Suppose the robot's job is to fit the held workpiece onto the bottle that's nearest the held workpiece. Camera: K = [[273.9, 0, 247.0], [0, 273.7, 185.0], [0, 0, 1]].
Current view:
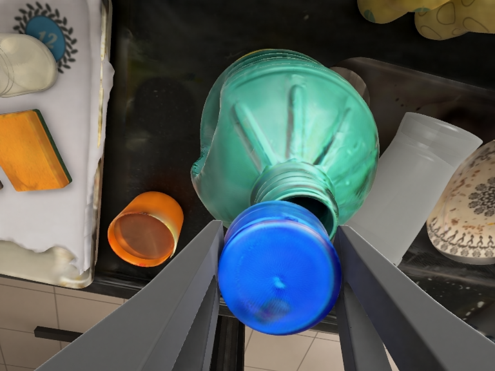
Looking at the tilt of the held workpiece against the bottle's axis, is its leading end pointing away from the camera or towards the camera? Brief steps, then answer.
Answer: If it were straight, the held workpiece would be seen about 40° from end-on
It's seen about 19° from end-on
Its tail end leans 40 - 19 = 21° towards the camera, so its leading end points away from the camera
Final answer: Away

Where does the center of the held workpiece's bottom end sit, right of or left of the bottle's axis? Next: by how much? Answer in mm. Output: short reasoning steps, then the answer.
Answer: Leading end at (276, 252), bottle at (299, 227)
Gap along the axis ≈ 9.1 mm
Pushed straight on, it lands at (274, 235)
Its miss has a component of 26.1 px left
Scale that way ≈ 2.84 px/mm
Offset = 26.1 / 2.84 = 9.2 mm
Final answer: Left, 9.2 mm

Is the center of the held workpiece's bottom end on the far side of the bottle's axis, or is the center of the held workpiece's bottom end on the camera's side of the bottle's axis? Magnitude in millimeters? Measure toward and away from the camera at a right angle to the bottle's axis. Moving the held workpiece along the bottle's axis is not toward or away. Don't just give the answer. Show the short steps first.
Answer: Leading end at (276, 252), bottle at (299, 227)
Gap along the axis ≈ 9.1 mm
Pushed straight on, it lands at (274, 235)
Its miss has a component of 3.6 px away from the camera
Scale that way ≈ 2.3 px/mm
Offset = 3.6 / 2.3 = 1.6 mm
Final answer: Far side, 1.6 mm
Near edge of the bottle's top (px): (293, 194)
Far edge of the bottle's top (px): (303, 257)
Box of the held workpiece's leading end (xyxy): [223, 200, 329, 302]
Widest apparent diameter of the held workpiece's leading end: 107 px
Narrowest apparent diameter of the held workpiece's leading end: 102 px
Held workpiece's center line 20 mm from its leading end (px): (279, 279)
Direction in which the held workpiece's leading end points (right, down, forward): [0.06, -0.10, 0.99]
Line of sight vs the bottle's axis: 36°
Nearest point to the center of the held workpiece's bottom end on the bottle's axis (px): (303, 244)
